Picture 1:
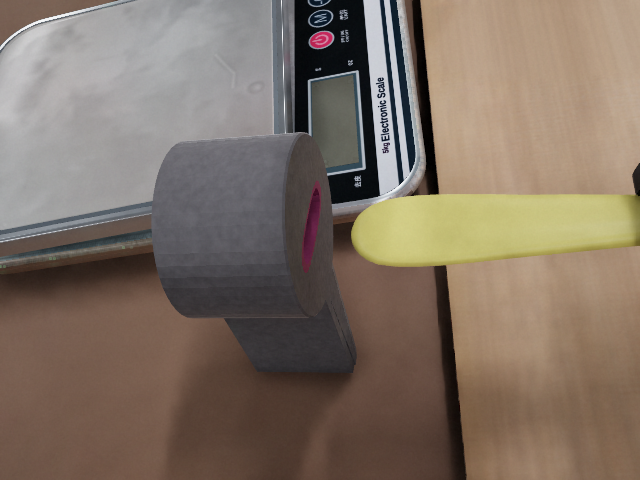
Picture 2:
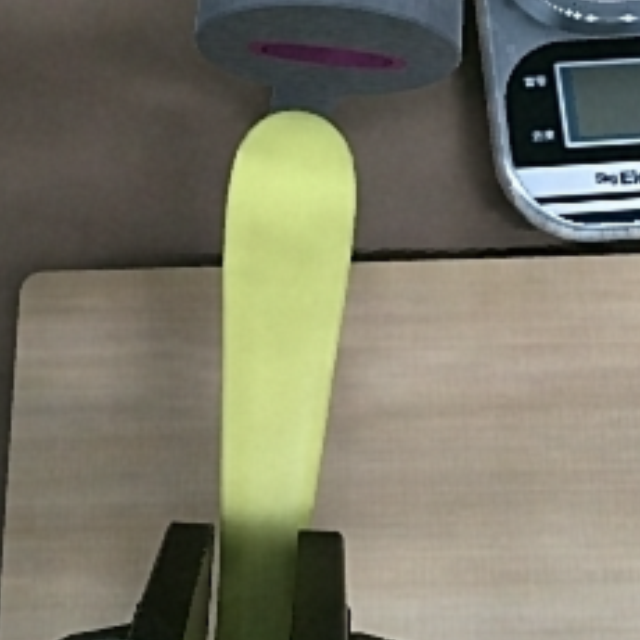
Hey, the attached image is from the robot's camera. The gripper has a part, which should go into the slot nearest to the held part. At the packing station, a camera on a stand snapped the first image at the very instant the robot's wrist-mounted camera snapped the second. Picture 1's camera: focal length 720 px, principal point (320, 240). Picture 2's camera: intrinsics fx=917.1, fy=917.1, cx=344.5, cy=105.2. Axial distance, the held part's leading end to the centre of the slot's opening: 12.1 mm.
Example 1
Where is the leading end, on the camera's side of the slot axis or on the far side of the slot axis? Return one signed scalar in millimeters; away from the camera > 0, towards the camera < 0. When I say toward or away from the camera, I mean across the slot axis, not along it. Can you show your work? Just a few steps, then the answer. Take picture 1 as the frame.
Picture 1: leading end at (351, 232), slot at (312, 224)
Picture 2: leading end at (299, 111), slot at (327, 56)
Let g be the gap along the axis, d the offset away from picture 1's camera, and s the offset downward in picture 1
s ≈ 2.5 mm
In picture 1 it looks 10.6 mm out along the axis: 0.97 g + 0.26 d = 10.6
In picture 2 it looks -4.4 mm across the axis (right is positive): 0.58 d - 0.82 s = -4.4
Solving: g = 12.0 mm, d = -4.1 mm
=> -4.1
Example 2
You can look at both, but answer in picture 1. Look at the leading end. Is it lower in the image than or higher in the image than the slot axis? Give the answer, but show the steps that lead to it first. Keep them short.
Leading end at (351, 232), slot at (312, 224)
Gap along the axis ≈ 12.1 mm
Pushed straight in, it lands at (308, 234)
Its miss has a component of 9.2 px down in the image
Scale that way ≈ 3.62 px/mm
Offset = 9.2 / 3.62 = 2.5 mm
=> Lower
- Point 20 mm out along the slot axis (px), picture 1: (383, 222)
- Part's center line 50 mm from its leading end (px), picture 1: (546, 225)
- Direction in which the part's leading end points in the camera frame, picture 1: [-0.96, 0.04, 0.27]
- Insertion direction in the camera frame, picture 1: [-0.97, 0.03, 0.25]
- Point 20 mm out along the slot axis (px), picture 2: (319, 156)
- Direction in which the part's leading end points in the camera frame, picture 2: [0.07, -0.95, 0.30]
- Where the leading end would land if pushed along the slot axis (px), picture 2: (304, 51)
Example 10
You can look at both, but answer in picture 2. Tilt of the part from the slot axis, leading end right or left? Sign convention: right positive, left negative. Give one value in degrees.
0
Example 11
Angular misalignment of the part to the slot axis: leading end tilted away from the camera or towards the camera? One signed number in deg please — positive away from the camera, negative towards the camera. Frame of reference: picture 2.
+1
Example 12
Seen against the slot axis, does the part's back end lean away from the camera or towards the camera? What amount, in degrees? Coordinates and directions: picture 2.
Towards, 1°
